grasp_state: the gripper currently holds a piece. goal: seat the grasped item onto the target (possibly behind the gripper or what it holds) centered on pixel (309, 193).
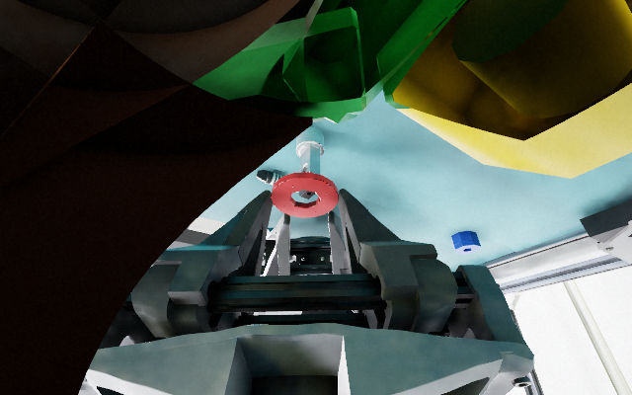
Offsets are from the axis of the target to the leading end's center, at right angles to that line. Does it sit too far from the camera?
No.

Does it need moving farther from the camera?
Yes.

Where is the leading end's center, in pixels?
(304, 193)

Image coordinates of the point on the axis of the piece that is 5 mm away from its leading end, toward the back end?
(304, 200)

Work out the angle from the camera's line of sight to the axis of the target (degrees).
55°

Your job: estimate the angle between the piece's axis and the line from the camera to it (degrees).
53°

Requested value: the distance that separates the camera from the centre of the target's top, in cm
19.0 cm

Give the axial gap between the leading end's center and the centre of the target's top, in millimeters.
4.9 mm

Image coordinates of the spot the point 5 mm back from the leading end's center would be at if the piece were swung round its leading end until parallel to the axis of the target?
(304, 200)

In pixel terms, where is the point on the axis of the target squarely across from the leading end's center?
(309, 199)

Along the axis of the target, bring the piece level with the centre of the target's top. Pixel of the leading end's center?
(305, 187)
